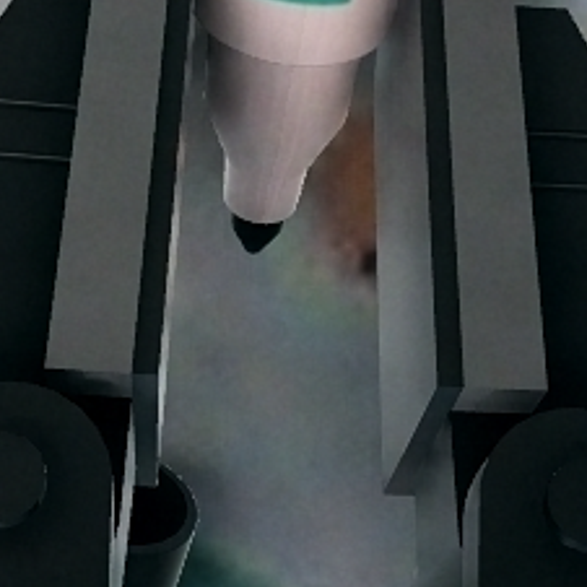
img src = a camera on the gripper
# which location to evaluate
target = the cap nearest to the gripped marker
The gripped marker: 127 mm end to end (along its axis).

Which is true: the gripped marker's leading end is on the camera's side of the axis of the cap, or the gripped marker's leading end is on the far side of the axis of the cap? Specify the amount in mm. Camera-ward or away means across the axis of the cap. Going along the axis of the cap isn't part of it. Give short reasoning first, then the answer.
Leading end at (252, 247), cap at (123, 498)
Gap along the axis ≈ 29.3 mm
Pushed straight in, it lands at (173, 493)
Its miss has a component of 18.8 px away from the camera
Scale that way ≈ 6.6 px/mm
Offset = 18.8 / 6.6 = 2.8 mm
So: far side, 2.8 mm
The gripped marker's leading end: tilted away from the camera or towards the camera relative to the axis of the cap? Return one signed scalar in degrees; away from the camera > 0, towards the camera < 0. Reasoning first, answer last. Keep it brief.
If it were straight, the gripped marker would be seen about 61° from end-on
It's seen about 46° from end-on
Its back end leans 61 - 46 = 15° towards the camera, so its leading end points away from the camera
So: 15
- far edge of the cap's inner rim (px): (137, 458)
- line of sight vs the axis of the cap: 50°
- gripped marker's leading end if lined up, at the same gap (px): (199, 247)
